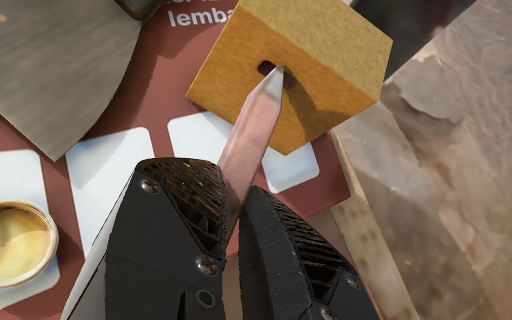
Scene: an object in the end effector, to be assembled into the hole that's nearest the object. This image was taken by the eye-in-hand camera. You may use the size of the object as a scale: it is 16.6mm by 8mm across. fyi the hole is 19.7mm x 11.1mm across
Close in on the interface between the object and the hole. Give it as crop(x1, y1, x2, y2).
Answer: crop(190, 0, 380, 190)
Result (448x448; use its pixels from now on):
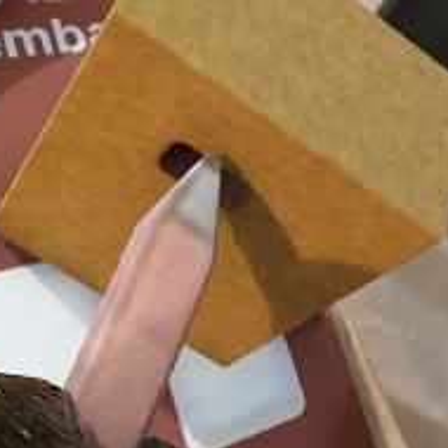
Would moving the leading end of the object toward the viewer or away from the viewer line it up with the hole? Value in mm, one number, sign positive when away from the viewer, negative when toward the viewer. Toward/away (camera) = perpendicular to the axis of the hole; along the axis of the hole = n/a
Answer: 10.7
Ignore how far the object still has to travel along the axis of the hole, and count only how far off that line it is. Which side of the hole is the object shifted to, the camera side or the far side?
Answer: The camera side, 10.7 mm.
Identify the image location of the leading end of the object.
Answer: (213, 157)
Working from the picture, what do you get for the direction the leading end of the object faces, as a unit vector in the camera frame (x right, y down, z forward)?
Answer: [0.36, -0.87, 0.35]
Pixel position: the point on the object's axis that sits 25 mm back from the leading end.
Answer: (170, 258)
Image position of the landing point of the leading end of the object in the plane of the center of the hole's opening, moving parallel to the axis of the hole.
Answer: (218, 145)
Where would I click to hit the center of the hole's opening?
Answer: (203, 176)
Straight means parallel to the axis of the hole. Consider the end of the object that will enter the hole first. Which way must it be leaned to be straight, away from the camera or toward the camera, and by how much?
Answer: Away from the camera, 6.1°
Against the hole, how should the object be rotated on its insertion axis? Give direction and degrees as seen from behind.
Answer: Anticlockwise 6.1°
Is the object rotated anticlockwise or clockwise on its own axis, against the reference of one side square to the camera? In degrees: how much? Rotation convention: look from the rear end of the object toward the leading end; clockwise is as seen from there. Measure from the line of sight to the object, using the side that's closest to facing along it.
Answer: 20.3° clockwise
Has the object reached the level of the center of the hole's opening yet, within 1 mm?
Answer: no
